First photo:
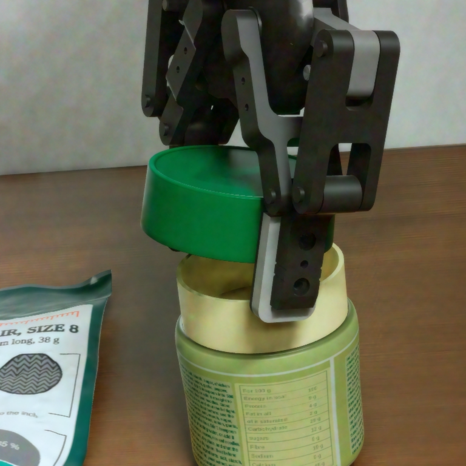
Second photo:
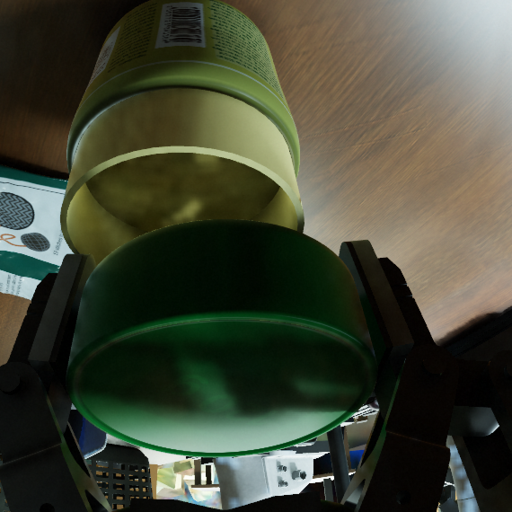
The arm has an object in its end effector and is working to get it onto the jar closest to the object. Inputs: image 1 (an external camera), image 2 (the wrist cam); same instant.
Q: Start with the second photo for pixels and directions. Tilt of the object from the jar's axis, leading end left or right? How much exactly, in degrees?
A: right, 1 degree

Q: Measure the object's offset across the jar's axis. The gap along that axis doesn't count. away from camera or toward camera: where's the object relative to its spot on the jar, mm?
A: away from camera, 11 mm

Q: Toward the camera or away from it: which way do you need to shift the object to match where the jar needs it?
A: Toward

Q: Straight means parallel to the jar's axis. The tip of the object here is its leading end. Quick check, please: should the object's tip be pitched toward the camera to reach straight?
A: Yes

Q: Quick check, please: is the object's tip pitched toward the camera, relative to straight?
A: No
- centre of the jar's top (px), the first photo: x=259, y=264
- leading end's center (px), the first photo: x=236, y=231
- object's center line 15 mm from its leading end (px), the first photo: x=241, y=191
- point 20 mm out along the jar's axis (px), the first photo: x=254, y=214
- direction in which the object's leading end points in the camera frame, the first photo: [-0.10, 0.95, 0.30]
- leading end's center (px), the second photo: x=220, y=326
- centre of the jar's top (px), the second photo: x=181, y=237
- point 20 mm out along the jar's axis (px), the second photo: x=181, y=309
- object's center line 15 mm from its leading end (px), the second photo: x=221, y=378
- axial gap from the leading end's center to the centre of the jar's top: 19 mm
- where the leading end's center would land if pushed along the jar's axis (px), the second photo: x=217, y=261
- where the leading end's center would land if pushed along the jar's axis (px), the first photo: x=242, y=281
